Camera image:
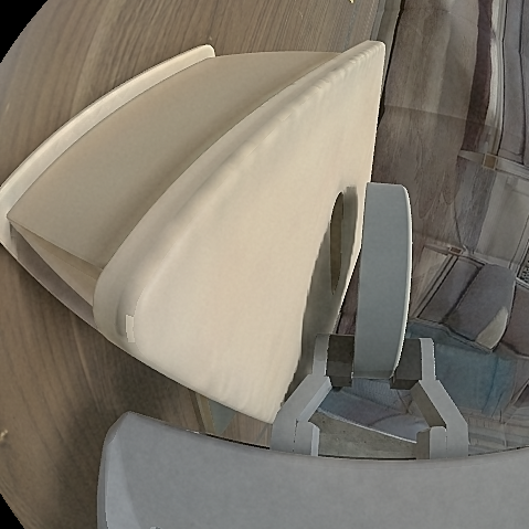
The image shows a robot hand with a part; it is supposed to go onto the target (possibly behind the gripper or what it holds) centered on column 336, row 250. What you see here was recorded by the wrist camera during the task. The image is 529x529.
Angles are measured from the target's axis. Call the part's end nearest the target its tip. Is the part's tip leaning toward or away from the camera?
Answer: It's leaning toward the camera.

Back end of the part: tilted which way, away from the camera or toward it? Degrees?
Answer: Away from the camera, 4°

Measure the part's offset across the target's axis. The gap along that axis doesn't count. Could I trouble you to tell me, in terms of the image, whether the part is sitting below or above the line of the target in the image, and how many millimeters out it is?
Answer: Below, 10.0 mm

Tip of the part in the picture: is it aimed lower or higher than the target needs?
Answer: lower
